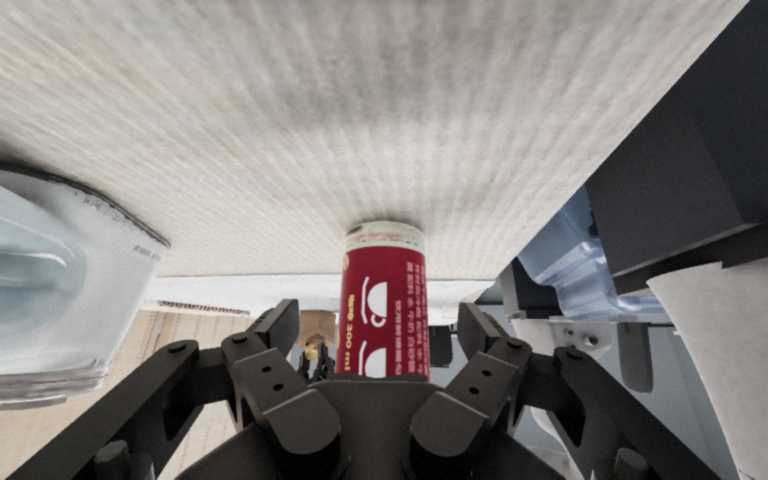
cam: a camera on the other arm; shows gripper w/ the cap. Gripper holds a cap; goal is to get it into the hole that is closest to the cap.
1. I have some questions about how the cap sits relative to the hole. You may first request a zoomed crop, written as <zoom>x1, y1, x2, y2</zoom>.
<zoom>260, 300, 360, 400</zoom>
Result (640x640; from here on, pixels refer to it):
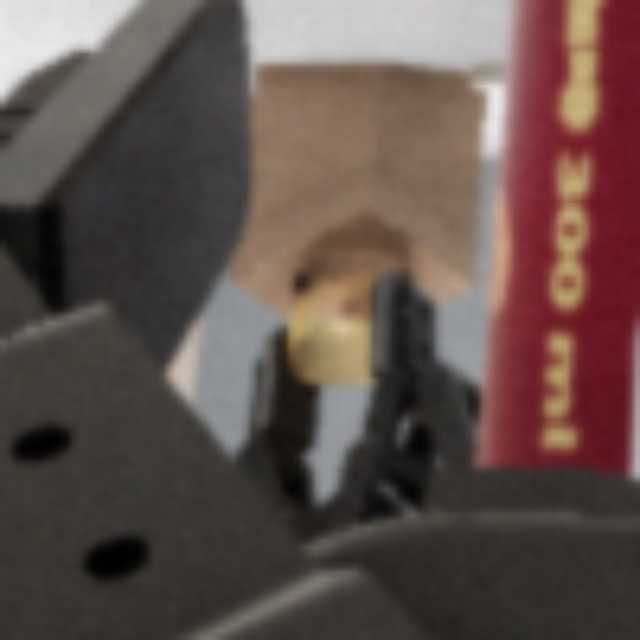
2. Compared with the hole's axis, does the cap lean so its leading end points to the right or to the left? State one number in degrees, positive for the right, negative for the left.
-1
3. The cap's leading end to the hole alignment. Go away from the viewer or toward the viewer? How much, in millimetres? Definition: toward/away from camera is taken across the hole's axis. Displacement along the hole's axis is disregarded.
Hard to tell from this view: somewhere between 14 mm toward and 2 mm away. A closer look or another angle would help.
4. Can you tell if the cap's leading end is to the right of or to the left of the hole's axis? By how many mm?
0 mm
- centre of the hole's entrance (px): (353, 284)
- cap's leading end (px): (351, 307)
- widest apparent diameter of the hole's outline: 120 px
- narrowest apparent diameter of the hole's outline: 69 px
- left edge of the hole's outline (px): (292, 285)
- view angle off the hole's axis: 56°
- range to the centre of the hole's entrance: 67.9 cm
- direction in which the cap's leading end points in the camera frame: [-0.16, -0.59, 0.79]
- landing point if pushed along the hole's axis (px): (352, 284)
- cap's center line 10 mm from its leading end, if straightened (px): (350, 333)
